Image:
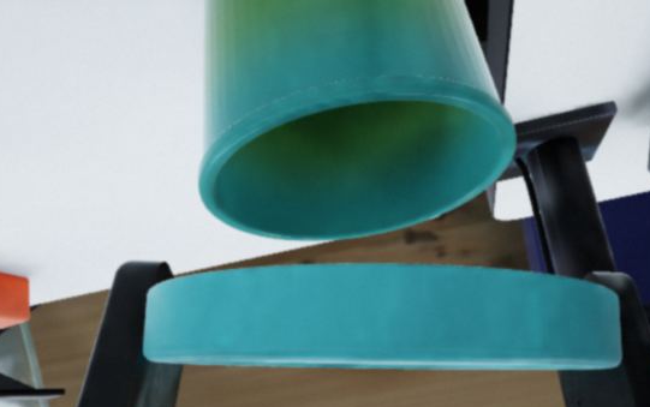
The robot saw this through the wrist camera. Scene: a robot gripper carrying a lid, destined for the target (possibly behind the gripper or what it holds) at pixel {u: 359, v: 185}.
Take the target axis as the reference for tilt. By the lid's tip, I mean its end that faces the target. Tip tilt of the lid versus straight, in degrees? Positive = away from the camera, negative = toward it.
-5°
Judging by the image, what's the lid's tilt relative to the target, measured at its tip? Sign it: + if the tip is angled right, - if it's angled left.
10°
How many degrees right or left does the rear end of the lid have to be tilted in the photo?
10° right.
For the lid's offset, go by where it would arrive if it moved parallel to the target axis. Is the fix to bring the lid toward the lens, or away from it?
Away from the lens, 20.0 mm.
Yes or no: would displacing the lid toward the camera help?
No
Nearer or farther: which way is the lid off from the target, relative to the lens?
Nearer
